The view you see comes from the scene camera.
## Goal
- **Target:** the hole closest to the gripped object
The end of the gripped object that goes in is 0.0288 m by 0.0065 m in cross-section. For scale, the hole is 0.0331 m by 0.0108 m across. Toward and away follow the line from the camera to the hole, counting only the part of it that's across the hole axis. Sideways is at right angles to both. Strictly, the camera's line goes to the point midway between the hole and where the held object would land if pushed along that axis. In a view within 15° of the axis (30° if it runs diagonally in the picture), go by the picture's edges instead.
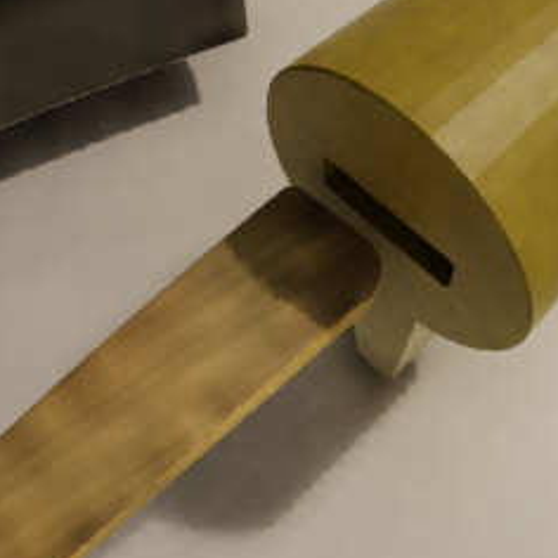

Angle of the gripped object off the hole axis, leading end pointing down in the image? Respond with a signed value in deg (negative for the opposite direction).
+3
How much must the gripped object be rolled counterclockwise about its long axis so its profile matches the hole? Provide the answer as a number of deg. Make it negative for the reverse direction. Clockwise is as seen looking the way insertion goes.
+1
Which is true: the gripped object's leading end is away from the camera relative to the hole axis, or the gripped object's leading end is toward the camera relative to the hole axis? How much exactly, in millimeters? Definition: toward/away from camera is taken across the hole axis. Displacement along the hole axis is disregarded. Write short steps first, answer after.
Leading end at (350, 228), hole at (384, 221)
Gap along the axis ≈ 2.7 mm
Pushed straight in, it lands at (359, 220)
Its miss has a component of 17.8 px away from the camera
Scale that way ≈ 1.92 px/mm
Offset = 17.8 / 1.92 = 9.3 mm
Answer: Away, 9.3 mm
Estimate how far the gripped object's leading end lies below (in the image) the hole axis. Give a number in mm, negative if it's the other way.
-3.4
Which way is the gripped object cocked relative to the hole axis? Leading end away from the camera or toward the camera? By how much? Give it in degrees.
Away, 2 degrees
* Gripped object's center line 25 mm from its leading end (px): (253, 308)
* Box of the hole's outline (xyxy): [322, 153, 455, 290]
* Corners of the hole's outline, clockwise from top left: (322, 153), (455, 265), (448, 290), (323, 183)
